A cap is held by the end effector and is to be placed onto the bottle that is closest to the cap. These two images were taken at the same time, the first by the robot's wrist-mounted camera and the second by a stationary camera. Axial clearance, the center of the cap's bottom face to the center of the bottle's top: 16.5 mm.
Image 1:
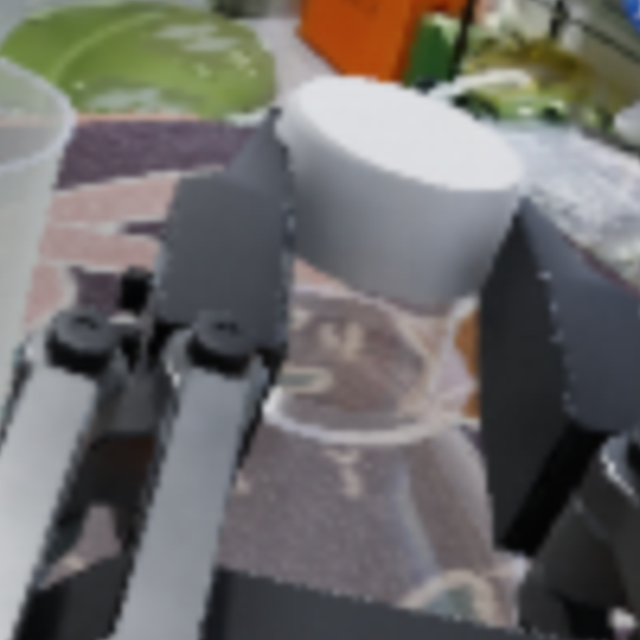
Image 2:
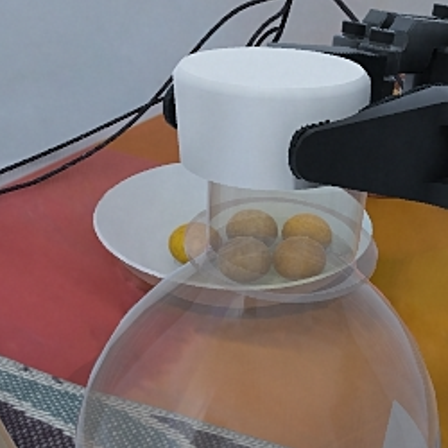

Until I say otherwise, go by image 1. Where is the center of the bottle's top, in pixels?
(338, 349)
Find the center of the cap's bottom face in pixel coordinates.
(370, 233)
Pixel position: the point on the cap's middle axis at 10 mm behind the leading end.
(396, 168)
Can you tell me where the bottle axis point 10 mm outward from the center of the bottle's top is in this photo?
(354, 286)
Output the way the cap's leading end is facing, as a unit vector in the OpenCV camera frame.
[-0.32, 0.86, 0.38]
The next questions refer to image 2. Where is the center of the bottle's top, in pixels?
(283, 236)
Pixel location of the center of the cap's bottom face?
(275, 157)
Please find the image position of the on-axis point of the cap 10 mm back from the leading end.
(274, 99)
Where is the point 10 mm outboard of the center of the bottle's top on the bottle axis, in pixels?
(288, 188)
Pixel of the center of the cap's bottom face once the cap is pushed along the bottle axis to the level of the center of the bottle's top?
(268, 238)
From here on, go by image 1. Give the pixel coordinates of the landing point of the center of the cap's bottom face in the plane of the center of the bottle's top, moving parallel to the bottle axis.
(344, 338)
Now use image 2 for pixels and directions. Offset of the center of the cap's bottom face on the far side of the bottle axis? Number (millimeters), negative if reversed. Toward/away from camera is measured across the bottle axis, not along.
-1.5
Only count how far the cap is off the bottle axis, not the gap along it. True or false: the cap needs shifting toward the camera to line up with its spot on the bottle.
False
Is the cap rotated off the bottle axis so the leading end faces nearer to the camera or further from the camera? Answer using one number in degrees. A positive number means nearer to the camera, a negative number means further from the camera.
5
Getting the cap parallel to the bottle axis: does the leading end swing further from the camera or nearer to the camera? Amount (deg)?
5° further
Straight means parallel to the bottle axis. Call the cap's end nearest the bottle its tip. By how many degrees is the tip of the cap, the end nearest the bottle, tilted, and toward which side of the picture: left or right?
5° to the right
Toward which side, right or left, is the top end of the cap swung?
left
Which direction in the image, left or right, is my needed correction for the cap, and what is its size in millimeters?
Right, 2.8 mm
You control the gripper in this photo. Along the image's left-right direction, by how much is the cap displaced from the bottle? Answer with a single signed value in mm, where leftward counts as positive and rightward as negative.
+2.8 mm
